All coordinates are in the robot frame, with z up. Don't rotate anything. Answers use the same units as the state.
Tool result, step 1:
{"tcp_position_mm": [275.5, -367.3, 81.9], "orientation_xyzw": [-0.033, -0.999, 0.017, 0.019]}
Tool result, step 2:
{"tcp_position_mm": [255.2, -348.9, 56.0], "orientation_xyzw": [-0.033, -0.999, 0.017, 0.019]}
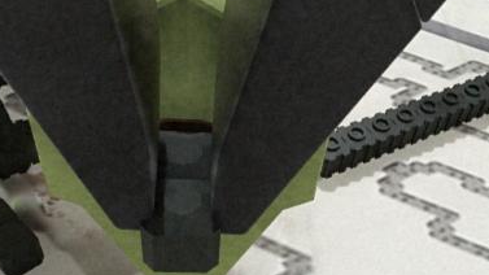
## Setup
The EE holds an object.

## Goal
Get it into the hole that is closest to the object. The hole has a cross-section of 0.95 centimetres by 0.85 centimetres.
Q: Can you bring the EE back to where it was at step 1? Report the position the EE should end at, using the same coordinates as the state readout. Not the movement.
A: [275.5, -367.3, 81.9]
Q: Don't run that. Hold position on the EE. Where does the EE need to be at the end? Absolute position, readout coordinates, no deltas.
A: [255.2, -348.9, 56.0]
